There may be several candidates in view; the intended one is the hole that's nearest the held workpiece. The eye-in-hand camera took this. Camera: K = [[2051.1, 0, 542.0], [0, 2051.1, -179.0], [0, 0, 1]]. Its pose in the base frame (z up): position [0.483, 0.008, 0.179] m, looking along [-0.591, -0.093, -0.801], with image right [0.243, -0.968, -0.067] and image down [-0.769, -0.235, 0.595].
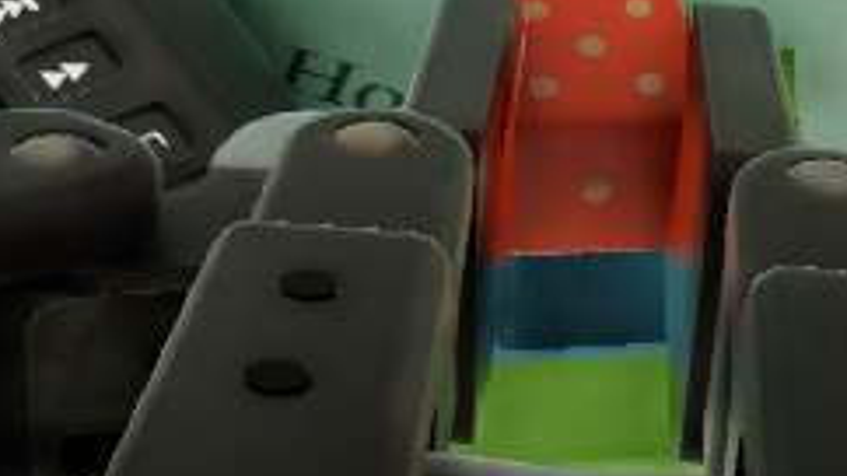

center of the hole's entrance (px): (594, 252)
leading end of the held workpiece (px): (581, 181)
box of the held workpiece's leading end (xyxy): [480, 107, 689, 262]
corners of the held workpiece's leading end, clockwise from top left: (480, 114), (663, 107), (689, 253), (492, 262)
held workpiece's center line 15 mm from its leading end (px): (591, 56)
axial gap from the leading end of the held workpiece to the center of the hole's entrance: 20 mm
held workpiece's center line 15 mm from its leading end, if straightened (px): (550, 93)
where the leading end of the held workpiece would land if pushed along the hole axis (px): (616, 280)
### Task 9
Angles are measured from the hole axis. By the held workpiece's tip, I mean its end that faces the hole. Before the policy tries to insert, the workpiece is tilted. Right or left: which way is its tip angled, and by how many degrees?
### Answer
Left, 16 degrees
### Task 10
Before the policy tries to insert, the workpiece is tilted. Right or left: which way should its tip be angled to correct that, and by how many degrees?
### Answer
Right, 16 degrees
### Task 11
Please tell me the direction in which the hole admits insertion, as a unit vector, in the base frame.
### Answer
[-0.88, -0.38, -0.28]
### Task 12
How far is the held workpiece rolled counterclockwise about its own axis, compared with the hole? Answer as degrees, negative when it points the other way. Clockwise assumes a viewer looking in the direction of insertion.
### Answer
7
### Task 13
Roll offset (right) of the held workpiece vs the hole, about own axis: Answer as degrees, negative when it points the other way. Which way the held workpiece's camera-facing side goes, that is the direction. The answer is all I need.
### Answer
7
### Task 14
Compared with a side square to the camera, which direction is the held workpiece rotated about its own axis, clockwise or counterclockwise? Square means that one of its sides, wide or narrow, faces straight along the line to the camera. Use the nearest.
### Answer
counterclockwise
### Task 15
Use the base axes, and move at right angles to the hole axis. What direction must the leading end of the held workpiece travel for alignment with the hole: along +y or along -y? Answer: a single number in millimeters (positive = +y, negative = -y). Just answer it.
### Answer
2
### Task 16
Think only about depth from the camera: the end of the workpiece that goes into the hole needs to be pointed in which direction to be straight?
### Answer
Away from the camera
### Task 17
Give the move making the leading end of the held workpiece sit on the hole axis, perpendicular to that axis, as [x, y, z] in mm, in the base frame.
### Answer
[0.0, 2.2, -2.8]
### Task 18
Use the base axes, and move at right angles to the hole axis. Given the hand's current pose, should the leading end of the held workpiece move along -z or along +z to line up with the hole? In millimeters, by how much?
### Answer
-z, 3 mm
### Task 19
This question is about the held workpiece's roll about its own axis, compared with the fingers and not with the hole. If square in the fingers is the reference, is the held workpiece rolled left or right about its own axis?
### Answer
right
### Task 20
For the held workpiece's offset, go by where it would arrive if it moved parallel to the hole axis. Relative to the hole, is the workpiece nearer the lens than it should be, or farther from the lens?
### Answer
Nearer
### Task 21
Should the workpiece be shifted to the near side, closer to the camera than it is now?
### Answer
No
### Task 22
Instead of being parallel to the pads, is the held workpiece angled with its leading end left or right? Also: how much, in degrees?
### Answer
0°
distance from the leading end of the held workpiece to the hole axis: 4 mm
